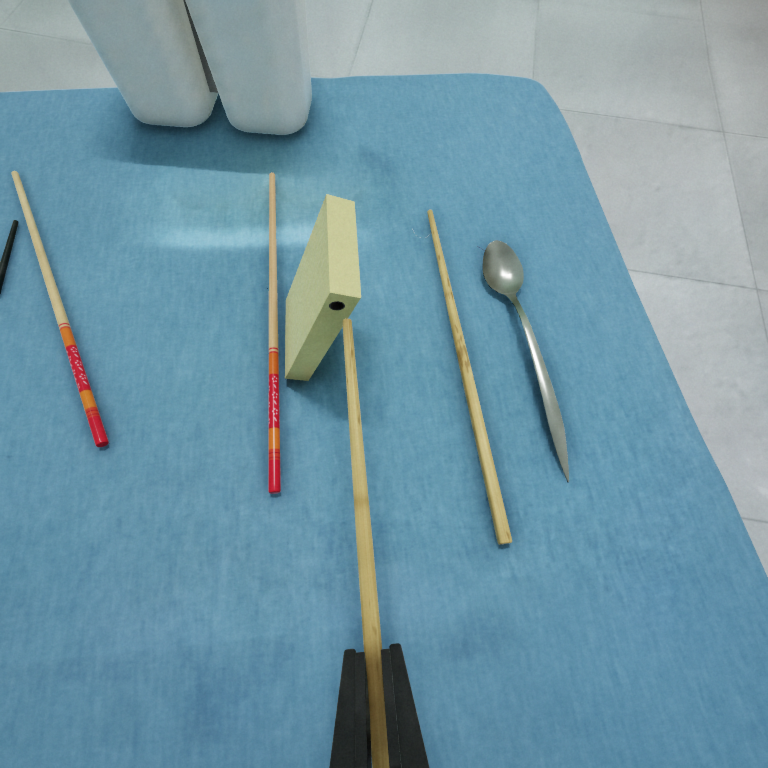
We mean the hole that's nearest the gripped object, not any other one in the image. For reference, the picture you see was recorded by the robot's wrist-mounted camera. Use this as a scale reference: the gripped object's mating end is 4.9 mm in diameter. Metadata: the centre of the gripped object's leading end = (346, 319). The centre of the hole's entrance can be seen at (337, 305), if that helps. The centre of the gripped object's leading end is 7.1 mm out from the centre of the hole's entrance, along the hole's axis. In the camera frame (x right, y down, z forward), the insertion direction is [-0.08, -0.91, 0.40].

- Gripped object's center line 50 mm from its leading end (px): (356, 436)
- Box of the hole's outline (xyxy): [330, 302, 343, 309]
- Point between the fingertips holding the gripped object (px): (375, 677)
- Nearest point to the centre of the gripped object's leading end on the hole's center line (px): (337, 320)
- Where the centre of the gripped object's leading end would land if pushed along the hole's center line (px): (346, 305)
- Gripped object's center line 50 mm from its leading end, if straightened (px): (352, 431)
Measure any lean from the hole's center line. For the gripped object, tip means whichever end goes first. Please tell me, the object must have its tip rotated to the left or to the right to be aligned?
To the right.
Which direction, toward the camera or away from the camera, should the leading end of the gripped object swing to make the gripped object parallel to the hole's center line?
Away
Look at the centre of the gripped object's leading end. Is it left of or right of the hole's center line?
Right
